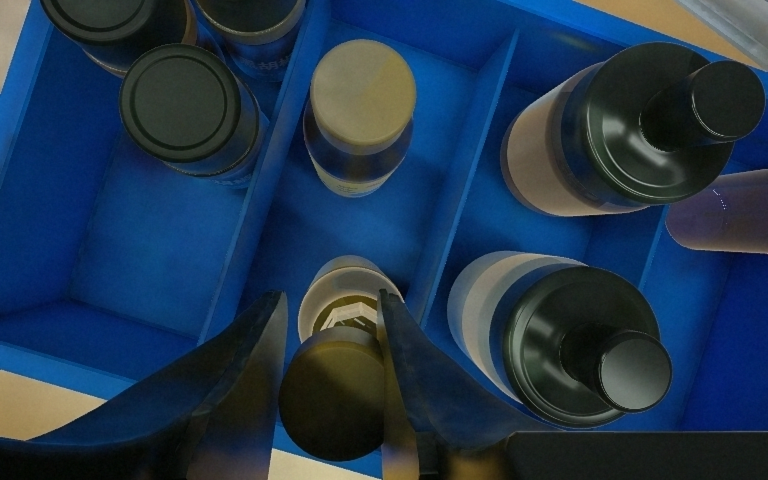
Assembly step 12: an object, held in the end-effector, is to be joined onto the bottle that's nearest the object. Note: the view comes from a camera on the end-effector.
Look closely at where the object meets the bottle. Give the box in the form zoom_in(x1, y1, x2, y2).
zoom_in(250, 240, 490, 480)
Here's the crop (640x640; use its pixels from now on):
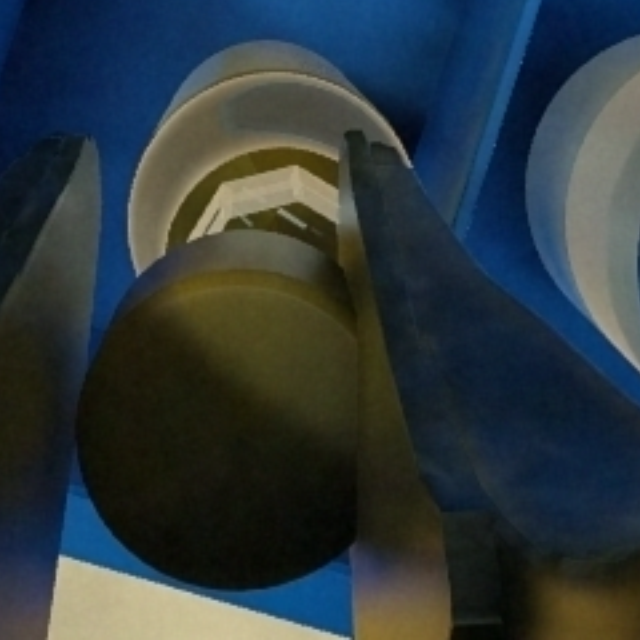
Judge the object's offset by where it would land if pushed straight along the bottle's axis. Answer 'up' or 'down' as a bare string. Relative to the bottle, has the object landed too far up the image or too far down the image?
down
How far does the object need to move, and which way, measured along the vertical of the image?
6.5 mm toward the top
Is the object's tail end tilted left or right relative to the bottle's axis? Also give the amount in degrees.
left, 1°
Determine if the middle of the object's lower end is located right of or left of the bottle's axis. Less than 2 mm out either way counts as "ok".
left
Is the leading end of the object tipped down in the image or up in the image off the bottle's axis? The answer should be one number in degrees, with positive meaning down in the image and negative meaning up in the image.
-1
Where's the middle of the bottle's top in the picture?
(284, 294)
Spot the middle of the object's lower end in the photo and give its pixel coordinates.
(244, 370)
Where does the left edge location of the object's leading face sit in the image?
(100, 372)
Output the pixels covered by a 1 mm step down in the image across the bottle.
10.3
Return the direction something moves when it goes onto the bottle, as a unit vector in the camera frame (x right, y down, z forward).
[-0.08, -0.02, 1.00]
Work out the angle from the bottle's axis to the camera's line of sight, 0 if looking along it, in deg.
12°
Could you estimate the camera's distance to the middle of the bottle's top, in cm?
14.6 cm
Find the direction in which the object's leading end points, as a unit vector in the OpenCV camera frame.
[-0.05, -0.03, 1.00]
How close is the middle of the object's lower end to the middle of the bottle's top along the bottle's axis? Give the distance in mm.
Can't tell exactly when looking along the axis: roughly 0 to 9 mm. A look from the side would settle it.
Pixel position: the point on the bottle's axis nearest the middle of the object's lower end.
(285, 301)
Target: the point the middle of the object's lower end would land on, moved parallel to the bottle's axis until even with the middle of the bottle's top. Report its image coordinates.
(244, 361)
